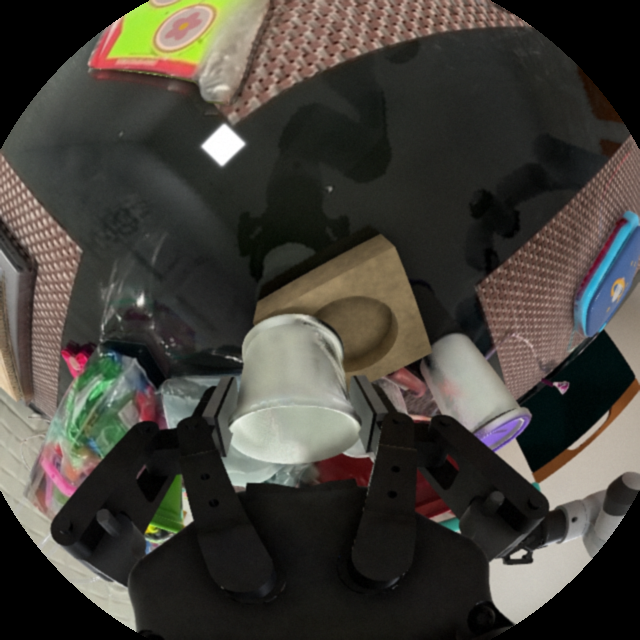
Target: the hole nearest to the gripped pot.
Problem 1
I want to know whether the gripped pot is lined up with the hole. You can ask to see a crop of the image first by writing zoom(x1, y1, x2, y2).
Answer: zoom(120, 170, 460, 510)
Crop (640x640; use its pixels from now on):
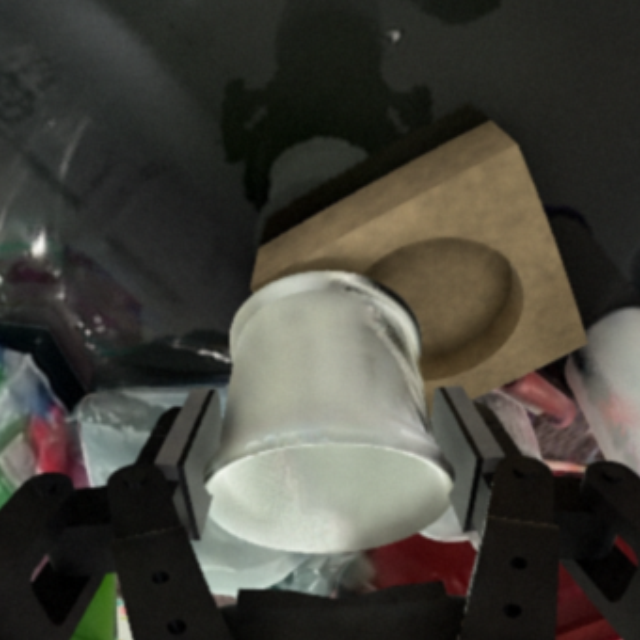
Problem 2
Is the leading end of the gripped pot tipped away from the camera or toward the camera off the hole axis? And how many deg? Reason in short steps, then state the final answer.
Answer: If it were straight, the gripped pot would be seen about 43° from end-on
It's seen about 45° from end-on
Its rear end leans 45 - 43 = 2° away from the camera, so its leading end points toward the camera
Final answer: toward, 2°
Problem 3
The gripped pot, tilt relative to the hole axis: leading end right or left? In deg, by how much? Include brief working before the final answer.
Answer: Leading end at (325, 345)
50 mm back along its center line: (327, 474)
If it were straight, that would be at (329, 471)
The difference has a component of 2.7 px left
At about 3.7 px/mm, that's 2.7 / 3.7 = 0.7 mm
Its rear end leans asin(0.7 / 50) = 1° that way, so its leading end points right
Final answer: right, 1°
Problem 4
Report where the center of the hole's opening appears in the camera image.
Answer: (435, 318)
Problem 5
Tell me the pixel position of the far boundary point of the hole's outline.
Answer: (438, 380)
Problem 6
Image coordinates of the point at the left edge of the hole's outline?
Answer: (343, 332)
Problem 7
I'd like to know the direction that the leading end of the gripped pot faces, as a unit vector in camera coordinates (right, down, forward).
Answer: [-0.08, -0.60, 0.80]
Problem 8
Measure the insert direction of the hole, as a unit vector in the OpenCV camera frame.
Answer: [-0.09, -0.57, 0.81]
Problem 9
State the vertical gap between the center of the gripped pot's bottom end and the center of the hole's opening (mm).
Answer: 7.1 mm
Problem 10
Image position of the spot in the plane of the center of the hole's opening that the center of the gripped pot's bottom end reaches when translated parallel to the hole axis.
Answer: (325, 331)
